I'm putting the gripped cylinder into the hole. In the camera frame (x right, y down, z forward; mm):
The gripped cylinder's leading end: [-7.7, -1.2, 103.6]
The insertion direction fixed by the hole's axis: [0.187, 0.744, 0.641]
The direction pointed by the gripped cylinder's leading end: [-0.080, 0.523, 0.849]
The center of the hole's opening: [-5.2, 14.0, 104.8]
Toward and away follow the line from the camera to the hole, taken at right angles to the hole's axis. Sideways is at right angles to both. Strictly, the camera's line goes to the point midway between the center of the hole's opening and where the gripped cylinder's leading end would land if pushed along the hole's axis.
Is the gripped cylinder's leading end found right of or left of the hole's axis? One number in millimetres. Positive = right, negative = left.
2.2

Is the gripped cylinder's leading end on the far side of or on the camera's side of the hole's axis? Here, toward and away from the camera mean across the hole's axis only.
far side

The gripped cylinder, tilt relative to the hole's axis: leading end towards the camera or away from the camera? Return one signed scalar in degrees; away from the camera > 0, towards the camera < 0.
21

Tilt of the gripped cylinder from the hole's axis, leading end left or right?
left
